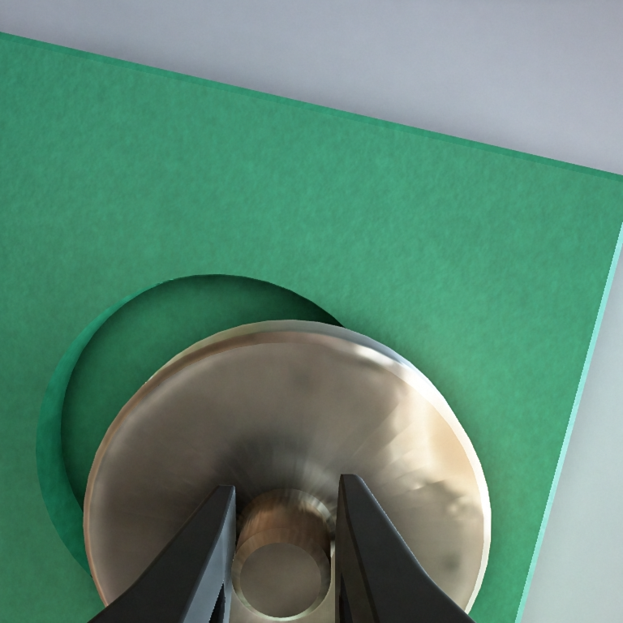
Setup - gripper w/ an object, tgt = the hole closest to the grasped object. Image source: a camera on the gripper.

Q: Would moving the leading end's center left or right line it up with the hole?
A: Left

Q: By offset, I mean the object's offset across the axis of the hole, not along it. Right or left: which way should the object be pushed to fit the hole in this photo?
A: It should be pushed to the left.

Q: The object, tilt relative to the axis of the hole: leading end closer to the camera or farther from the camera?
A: Closer

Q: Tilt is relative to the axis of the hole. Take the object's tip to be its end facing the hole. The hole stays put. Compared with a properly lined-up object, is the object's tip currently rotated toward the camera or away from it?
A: The tip is rotated 4° toward the camera.

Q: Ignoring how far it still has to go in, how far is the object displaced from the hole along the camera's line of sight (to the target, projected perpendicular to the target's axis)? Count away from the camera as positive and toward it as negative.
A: +2.8 mm

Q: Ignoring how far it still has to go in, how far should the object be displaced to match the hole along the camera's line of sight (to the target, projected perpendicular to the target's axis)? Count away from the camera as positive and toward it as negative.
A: -2.8 mm
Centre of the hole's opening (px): (217, 455)
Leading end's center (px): (289, 500)
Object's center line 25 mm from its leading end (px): (281, 571)
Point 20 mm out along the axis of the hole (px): (199, 493)
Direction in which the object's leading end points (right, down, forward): [0.02, -0.16, 0.99]
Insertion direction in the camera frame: [0.01, -0.10, 1.00]
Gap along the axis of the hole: 5.3 mm
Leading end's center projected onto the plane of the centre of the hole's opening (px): (290, 490)
